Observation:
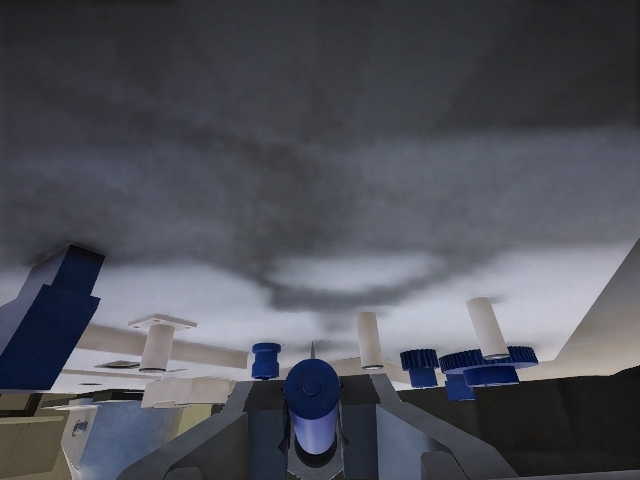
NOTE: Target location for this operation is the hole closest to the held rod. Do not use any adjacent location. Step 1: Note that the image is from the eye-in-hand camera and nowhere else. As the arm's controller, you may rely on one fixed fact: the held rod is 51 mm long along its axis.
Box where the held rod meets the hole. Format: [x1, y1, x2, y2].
[260, 350, 390, 480]
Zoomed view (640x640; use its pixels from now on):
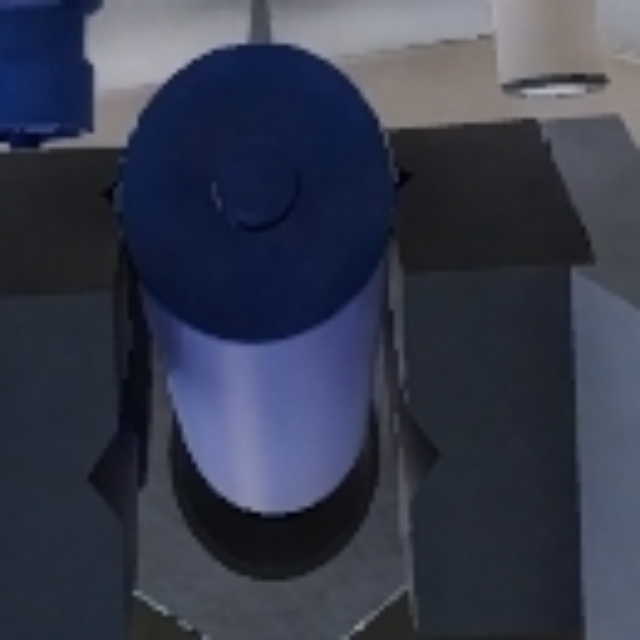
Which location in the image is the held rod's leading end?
[275, 395]
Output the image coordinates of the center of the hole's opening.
[275, 444]
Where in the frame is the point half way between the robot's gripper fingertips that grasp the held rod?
[262, 239]
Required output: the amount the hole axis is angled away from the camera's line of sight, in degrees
4°
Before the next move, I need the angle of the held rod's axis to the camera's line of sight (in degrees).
11°
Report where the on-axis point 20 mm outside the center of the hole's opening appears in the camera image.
[274, 465]
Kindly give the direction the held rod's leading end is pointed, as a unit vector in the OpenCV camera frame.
[0.01, 0.70, 0.71]
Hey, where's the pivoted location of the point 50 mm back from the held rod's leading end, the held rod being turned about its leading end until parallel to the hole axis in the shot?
[274, 446]
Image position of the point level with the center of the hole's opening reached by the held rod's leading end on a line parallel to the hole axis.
[275, 387]
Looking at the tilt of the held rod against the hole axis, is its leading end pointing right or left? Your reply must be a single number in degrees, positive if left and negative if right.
-1
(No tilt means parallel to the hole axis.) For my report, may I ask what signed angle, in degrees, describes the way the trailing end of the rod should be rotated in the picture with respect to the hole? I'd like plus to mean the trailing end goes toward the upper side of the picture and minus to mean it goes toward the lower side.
-13°
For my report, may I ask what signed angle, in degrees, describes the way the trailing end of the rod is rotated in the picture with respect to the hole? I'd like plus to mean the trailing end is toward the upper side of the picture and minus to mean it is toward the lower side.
+13°
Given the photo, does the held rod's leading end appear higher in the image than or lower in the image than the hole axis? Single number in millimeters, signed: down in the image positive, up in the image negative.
-4.0
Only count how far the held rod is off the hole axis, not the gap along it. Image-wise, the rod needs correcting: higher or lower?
Lower
